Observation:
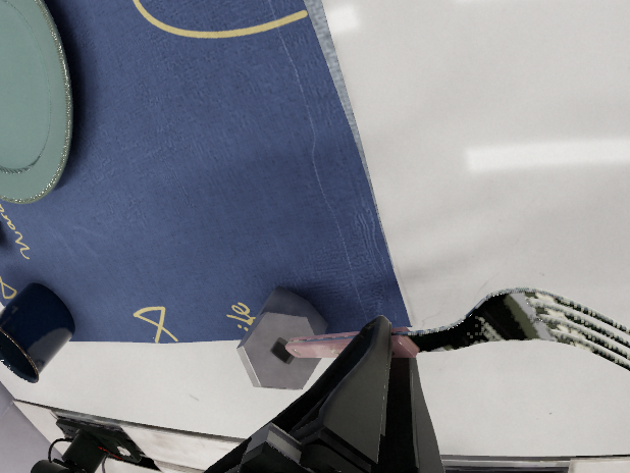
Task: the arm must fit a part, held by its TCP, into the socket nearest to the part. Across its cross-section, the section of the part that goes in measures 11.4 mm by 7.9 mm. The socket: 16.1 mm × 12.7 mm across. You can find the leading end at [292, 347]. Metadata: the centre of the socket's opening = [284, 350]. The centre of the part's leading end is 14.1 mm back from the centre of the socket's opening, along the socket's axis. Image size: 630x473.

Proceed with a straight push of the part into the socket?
No. Tilt the part's back end 6° up in the image and 3° closer to the camera, pivoting on its leading end. Then push it straight in.
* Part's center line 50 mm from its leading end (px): [330, 345]
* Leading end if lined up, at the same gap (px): [291, 348]
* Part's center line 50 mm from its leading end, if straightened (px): [323, 337]
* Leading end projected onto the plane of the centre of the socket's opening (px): [285, 350]
